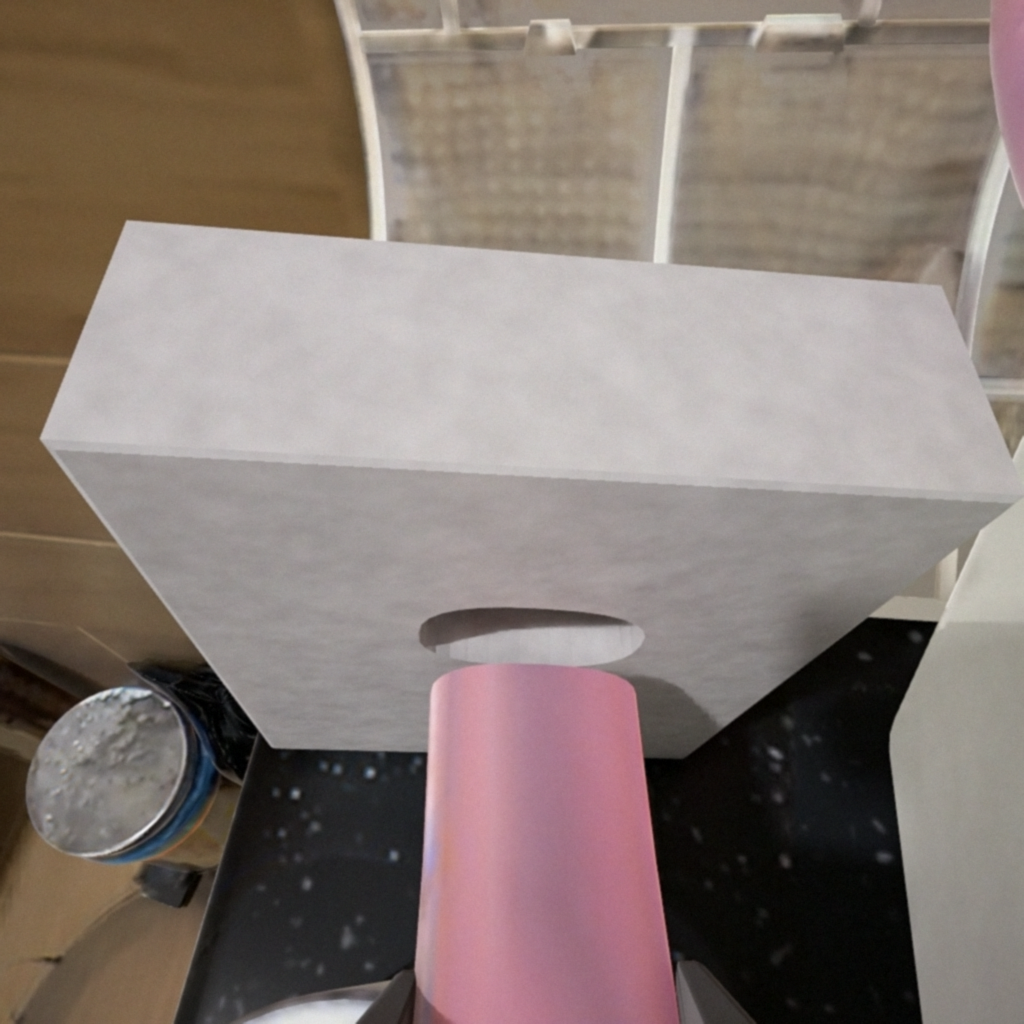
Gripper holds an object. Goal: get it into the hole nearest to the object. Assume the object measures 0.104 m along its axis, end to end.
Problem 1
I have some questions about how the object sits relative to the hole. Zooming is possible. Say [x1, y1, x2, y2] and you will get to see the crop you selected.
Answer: [140, 444, 720, 1024]
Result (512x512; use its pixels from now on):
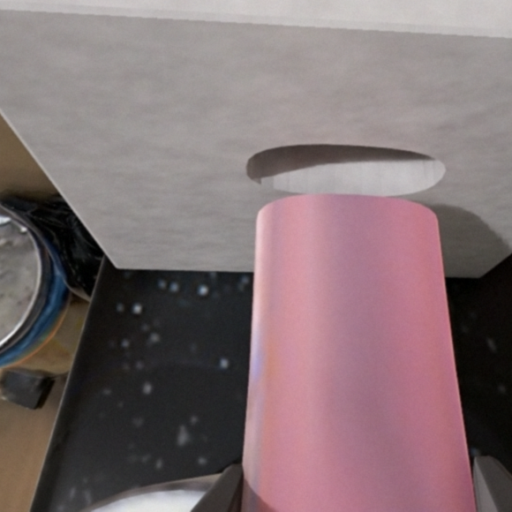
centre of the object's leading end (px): (346, 224)
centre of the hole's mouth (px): (345, 172)
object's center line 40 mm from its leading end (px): (355, 465)
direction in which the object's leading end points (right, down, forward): [-0.01, -0.74, 0.67]
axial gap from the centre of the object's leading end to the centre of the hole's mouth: 10.3 mm
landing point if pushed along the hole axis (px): (346, 173)
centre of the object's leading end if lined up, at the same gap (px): (345, 224)
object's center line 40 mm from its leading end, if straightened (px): (349, 470)

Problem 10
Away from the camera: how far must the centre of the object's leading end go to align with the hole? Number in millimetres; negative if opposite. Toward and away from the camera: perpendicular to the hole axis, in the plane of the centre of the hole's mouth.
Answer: -0.5

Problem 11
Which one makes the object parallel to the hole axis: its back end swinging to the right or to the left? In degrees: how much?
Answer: left, 1°

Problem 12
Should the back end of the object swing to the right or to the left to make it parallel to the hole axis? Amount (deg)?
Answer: left, 1°

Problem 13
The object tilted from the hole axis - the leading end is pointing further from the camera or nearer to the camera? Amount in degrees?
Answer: further, 11°

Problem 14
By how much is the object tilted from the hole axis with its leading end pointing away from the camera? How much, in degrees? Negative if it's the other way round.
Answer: 11
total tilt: 11°
